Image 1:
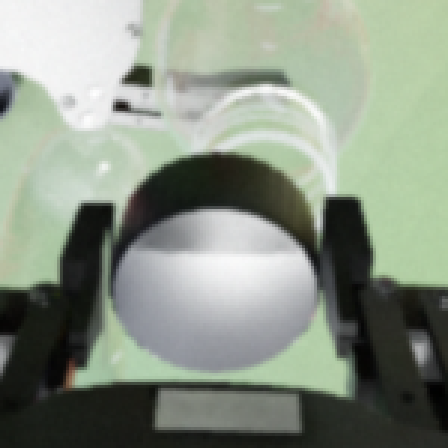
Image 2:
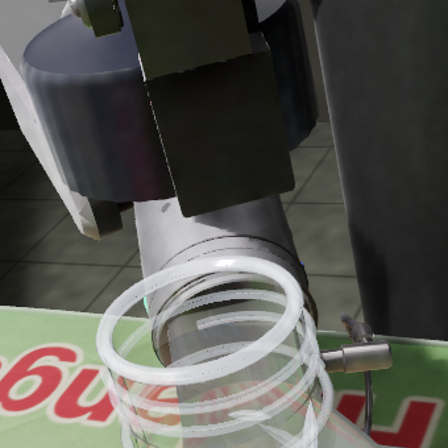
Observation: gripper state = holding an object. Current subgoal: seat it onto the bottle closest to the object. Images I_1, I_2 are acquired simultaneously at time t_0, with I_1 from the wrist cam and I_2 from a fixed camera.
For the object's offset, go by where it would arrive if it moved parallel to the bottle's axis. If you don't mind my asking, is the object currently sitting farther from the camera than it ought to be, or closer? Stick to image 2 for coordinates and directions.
farther
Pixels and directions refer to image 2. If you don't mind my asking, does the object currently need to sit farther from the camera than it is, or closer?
closer
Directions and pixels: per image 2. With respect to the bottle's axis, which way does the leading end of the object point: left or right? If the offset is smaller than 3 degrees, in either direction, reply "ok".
ok
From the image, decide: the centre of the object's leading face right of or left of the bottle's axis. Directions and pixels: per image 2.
right
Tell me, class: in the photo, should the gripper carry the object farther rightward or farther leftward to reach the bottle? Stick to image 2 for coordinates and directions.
It should carry it farther leftward.
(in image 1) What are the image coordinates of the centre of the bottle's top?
[264, 196]
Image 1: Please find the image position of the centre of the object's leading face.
[218, 236]
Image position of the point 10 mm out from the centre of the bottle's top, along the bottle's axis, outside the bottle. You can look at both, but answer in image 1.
[265, 222]
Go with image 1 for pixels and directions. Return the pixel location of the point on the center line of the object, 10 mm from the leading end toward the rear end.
[216, 267]
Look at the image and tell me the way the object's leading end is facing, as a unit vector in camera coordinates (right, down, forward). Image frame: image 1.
[-0.03, -0.37, 0.93]
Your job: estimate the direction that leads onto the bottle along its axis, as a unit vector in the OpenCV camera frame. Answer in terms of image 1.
[-0.02, -0.36, 0.93]
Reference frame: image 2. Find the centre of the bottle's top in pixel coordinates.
[197, 309]
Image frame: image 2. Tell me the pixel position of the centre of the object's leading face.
[188, 135]
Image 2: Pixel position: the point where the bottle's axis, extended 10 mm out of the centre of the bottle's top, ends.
[181, 255]
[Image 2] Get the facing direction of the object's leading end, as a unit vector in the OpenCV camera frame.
[0.20, 0.78, 0.59]
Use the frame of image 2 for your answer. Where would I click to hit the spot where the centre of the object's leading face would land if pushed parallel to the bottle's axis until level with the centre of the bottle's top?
[223, 269]
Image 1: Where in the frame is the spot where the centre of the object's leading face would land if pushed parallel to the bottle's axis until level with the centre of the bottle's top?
[222, 173]
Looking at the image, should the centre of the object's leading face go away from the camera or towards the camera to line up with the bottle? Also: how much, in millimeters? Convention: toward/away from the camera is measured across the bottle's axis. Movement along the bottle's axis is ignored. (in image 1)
6.1 mm away
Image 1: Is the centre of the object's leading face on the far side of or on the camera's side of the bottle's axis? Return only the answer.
camera's side
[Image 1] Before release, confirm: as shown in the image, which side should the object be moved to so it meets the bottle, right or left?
Right
